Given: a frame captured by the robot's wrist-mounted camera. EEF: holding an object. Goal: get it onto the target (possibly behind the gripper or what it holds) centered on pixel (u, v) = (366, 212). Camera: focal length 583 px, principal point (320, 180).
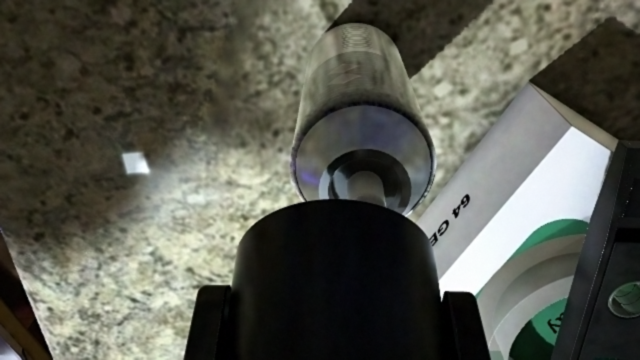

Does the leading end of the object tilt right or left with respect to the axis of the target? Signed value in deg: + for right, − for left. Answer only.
0.6
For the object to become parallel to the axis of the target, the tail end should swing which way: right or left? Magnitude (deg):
0.6 deg right
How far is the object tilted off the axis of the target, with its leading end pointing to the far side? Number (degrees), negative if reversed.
-19.1
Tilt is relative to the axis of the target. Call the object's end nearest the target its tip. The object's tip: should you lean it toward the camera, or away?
away
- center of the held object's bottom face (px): (334, 264)
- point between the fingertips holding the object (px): (335, 303)
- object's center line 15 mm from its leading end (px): (334, 315)
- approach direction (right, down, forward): [0.03, -0.44, 0.90]
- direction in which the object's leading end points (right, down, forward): [0.02, -0.71, 0.70]
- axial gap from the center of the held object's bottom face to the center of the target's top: 27.5 mm
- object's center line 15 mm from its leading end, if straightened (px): (334, 301)
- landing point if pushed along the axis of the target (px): (335, 212)
